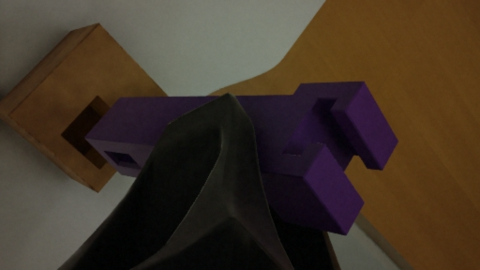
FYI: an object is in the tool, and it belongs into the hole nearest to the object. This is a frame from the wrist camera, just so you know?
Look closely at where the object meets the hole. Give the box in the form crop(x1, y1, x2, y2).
crop(30, 40, 200, 210)
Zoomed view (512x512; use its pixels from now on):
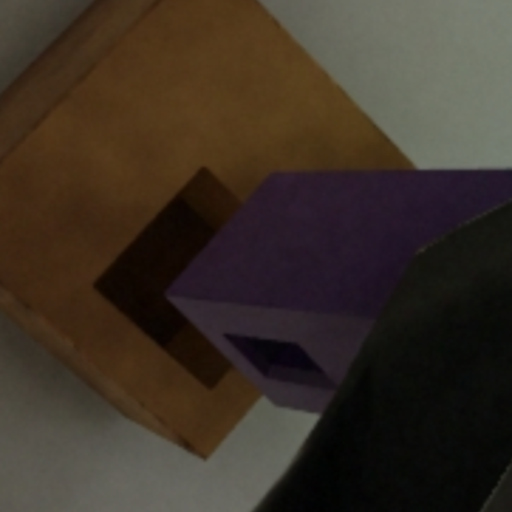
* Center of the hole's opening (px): [207, 278]
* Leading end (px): [266, 288]
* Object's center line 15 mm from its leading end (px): [331, 294]
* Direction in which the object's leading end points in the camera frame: [-0.66, -0.04, 0.75]
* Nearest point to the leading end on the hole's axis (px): [263, 292]
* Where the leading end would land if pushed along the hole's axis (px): [210, 274]
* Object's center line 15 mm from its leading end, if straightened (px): [312, 299]

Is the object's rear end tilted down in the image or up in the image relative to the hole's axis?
Up

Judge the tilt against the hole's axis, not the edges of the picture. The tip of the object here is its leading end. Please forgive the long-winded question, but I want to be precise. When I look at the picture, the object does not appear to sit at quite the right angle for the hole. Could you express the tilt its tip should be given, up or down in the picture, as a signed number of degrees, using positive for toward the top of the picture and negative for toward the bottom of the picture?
+4°

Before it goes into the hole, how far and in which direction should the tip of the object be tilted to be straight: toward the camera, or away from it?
8° away from the camera

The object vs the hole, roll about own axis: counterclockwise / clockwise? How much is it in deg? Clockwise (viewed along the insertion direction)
2° clockwise

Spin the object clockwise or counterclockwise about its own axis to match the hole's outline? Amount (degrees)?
2° counterclockwise
